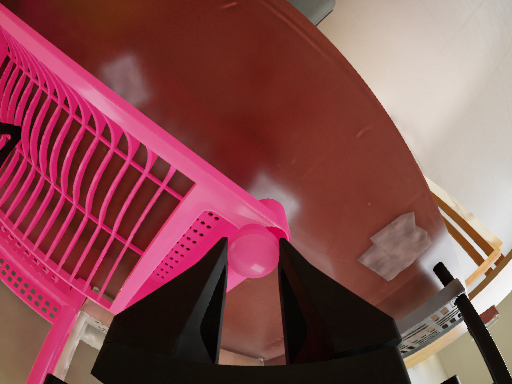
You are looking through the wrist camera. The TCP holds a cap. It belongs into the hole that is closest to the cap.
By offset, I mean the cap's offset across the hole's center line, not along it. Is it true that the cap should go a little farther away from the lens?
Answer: Yes
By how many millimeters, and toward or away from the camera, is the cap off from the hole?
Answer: 7 mm toward the camera.
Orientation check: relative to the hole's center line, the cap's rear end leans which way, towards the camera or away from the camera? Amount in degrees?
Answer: Towards, 14°
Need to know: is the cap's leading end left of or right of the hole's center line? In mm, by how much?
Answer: Left, 10 mm
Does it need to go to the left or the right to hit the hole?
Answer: right
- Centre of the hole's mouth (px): (269, 241)
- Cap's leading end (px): (253, 240)
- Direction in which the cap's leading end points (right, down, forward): [-0.02, -0.24, 0.97]
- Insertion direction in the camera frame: [-0.01, -0.47, 0.88]
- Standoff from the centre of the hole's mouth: 7 mm
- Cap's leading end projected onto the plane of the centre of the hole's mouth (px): (253, 233)
